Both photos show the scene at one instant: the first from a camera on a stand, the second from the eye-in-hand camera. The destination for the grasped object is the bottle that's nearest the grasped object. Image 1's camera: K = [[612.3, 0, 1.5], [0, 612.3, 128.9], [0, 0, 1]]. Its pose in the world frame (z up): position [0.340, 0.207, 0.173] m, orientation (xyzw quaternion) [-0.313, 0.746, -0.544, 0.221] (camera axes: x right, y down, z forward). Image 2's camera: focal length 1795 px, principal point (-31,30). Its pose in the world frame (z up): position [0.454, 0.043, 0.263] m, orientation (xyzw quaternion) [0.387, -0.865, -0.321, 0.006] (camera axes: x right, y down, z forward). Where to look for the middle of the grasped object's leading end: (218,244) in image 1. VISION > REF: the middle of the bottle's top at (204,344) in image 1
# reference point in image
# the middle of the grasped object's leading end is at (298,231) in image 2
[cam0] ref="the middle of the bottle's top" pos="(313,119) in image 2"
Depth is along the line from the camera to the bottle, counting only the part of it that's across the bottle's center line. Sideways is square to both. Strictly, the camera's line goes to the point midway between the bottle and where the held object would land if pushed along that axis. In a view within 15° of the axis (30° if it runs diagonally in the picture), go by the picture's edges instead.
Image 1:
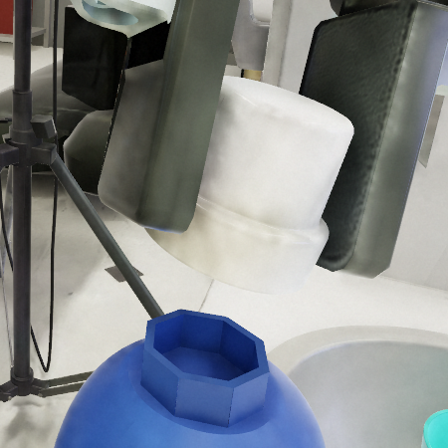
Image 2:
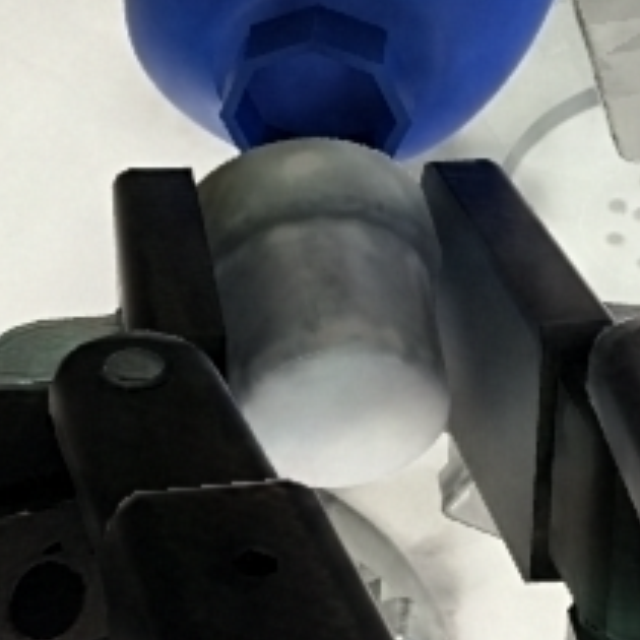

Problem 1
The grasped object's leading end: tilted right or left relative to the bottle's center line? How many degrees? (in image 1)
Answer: 13.7° left

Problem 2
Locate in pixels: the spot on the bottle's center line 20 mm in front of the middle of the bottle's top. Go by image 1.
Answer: (219,230)

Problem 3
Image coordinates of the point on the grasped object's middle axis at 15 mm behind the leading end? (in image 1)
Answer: (258,154)

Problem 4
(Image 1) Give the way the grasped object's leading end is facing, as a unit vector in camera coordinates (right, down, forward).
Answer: [-0.26, 0.91, 0.32]

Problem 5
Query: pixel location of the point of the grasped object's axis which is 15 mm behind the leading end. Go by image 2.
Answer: (324,346)

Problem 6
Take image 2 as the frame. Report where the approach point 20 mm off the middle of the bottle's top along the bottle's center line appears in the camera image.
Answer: (295,246)

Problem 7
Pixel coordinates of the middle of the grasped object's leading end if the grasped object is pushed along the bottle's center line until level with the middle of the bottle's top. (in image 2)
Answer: (314,120)

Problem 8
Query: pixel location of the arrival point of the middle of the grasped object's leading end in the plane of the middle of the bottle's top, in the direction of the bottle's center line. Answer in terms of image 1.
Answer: (205,344)
